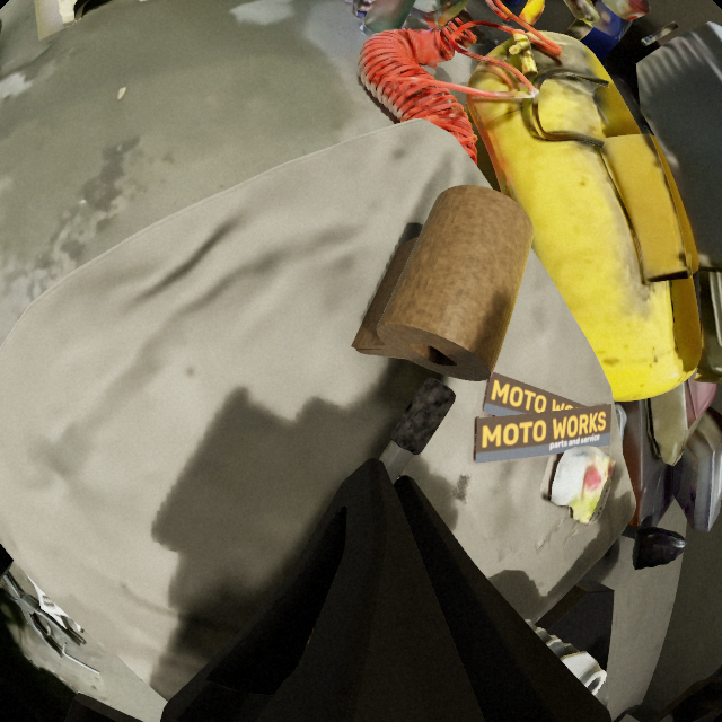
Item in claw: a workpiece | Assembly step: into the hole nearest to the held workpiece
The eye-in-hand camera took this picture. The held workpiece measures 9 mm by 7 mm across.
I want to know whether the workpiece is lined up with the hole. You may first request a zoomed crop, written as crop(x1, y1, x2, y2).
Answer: crop(340, 310, 560, 530)
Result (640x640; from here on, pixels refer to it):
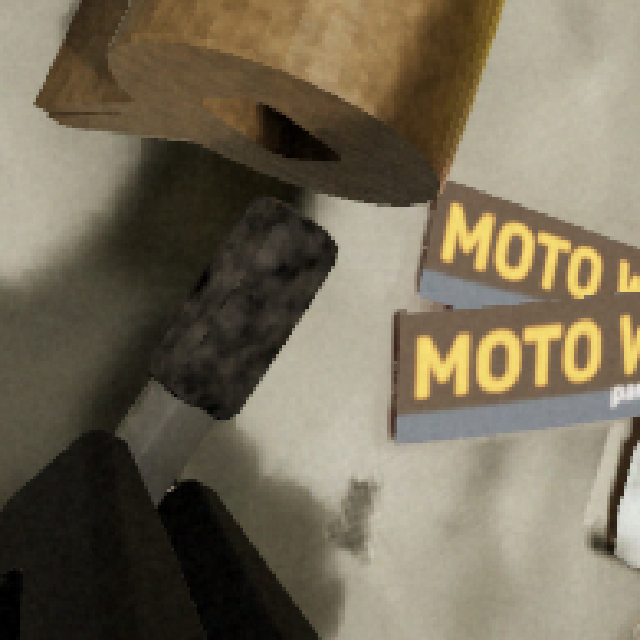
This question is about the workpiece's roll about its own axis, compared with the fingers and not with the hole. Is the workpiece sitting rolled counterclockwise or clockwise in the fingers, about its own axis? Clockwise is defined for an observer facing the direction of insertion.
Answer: clockwise
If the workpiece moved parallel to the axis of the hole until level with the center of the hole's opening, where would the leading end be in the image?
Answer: (324, 159)
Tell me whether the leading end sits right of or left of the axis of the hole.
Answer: right
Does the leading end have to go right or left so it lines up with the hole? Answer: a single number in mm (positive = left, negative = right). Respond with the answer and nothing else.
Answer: 6
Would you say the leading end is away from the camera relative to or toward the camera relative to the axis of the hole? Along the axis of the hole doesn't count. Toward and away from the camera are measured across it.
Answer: away
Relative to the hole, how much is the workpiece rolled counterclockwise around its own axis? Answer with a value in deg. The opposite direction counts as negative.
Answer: -1.0
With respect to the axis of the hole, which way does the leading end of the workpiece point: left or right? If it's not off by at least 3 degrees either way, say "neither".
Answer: right
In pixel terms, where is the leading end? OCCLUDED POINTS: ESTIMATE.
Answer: (302, 216)
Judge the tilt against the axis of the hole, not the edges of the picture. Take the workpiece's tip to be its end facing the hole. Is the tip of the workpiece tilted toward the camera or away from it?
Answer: toward
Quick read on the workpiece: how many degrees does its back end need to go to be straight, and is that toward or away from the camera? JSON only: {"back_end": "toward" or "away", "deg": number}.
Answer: {"back_end": "toward", "deg": 5.6}
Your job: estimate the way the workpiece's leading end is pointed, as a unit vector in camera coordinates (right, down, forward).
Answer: [0.55, -0.84, 0.05]
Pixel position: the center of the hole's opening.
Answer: (271, 130)
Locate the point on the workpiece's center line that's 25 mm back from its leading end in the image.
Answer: (152, 446)
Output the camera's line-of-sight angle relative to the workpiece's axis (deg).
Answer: 83.1 degrees
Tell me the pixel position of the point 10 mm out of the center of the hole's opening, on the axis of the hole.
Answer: (229, 231)
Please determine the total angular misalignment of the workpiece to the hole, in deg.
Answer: 11.2 degrees
